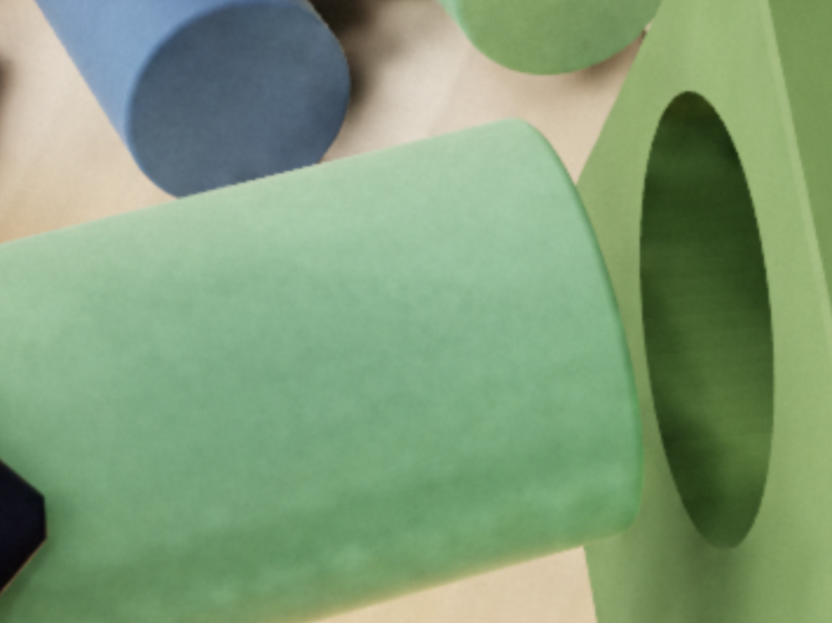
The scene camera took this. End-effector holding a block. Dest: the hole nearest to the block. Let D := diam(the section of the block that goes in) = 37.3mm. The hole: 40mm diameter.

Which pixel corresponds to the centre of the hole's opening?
(702, 322)
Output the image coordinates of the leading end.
(572, 325)
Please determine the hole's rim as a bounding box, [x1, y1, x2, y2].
[640, 93, 774, 550]
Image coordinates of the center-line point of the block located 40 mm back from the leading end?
(120, 443)
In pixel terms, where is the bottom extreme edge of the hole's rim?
(722, 550)
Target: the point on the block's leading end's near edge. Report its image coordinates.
(628, 320)
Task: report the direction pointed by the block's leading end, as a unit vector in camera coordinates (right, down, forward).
[0.93, -0.26, 0.26]
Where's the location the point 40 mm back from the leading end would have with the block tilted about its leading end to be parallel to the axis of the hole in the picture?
(106, 366)
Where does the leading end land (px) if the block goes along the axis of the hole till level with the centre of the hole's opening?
(701, 314)
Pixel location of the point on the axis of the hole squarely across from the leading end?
(573, 333)
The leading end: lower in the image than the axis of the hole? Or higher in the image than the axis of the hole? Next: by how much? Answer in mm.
higher, 0.7 mm
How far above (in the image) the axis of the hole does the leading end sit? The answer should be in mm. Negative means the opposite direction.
0.7
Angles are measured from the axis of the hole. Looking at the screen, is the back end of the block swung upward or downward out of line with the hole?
downward
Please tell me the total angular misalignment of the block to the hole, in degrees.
9°
